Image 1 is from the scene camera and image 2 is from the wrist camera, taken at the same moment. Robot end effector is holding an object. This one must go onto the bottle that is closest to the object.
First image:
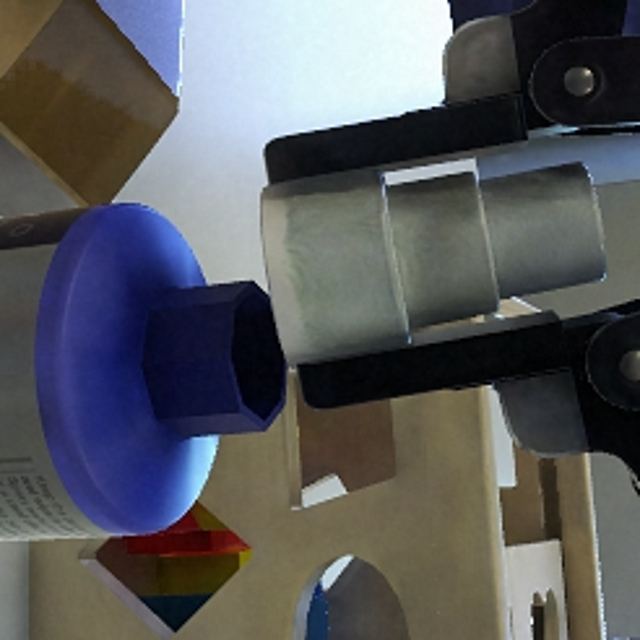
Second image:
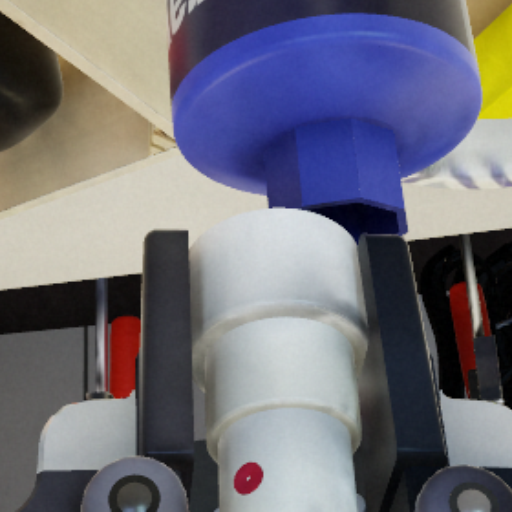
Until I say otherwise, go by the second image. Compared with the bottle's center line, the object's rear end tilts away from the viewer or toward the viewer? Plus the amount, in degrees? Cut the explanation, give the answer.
16° toward
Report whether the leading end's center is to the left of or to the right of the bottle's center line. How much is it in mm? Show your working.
Leading end at [272, 267], bottle at [340, 231]
Gap along the axis ≈ 5.2 mm
Pushed straight on, it lands at [269, 237]
Its miss has a component of 71.4 px to the left
Scale that way ≈ 6.42 px/mm
Offset = 71.4 / 6.42 = 11.1 mm
So: 11.1 mm left
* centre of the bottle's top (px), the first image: [259, 355]
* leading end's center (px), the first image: [278, 278]
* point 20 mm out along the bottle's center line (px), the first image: [386, 342]
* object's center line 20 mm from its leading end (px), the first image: [412, 255]
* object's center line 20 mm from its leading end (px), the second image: [281, 376]
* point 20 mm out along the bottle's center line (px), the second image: [354, 353]
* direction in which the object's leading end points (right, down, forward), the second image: [-0.05, -0.74, 0.68]
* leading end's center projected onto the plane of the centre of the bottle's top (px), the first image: [246, 282]
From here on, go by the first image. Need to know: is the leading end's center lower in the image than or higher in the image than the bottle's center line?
higher
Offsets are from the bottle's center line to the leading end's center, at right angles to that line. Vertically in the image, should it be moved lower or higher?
Lower
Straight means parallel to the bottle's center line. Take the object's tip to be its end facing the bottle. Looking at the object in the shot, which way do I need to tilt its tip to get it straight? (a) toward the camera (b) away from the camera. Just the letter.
b
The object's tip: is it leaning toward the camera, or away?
toward
